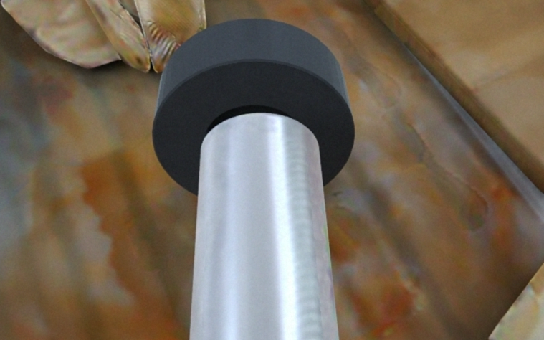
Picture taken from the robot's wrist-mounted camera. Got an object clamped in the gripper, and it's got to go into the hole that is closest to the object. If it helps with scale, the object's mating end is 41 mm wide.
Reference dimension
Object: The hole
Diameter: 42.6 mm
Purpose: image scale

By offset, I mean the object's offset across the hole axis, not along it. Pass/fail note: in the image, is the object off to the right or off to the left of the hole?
Off to the right

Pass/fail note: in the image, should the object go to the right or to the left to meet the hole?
To the left

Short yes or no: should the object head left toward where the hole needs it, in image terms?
Yes

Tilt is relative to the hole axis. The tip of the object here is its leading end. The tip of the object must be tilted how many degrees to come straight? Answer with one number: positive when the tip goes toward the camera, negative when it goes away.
-7.5°

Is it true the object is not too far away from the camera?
Yes

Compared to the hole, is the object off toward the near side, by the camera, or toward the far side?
Toward the near side, 27.8 mm.
